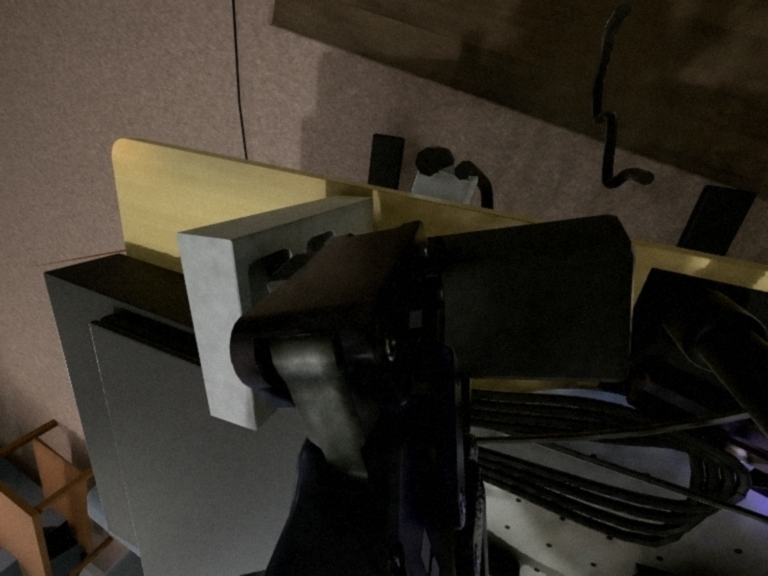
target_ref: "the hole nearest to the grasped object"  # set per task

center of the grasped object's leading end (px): (299,314)
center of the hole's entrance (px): (276,311)
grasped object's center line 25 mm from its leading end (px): (336,312)
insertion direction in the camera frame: [-0.93, -0.15, 0.34]
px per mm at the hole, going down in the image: 1.8
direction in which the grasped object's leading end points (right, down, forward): [-0.92, 0.07, 0.40]
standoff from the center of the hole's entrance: 12.3 mm
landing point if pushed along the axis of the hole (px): (281,311)
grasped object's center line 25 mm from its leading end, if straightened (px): (337,322)

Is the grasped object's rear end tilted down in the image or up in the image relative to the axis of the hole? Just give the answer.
up

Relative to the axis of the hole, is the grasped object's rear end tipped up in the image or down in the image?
up

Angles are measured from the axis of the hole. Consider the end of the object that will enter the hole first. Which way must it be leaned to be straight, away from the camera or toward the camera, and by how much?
Toward the camera, 5°

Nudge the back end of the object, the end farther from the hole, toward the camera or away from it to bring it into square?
Away from it

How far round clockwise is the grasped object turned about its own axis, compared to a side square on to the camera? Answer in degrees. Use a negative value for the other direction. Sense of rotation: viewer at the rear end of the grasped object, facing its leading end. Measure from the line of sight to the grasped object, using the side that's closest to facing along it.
-33

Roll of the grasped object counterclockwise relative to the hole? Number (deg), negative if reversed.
12

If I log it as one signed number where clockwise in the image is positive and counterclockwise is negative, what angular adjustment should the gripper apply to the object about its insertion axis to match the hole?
12°

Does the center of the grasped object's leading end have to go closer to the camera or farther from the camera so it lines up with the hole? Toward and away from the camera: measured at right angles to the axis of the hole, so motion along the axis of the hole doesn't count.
closer

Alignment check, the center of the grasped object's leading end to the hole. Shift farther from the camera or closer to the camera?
closer
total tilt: 13 deg
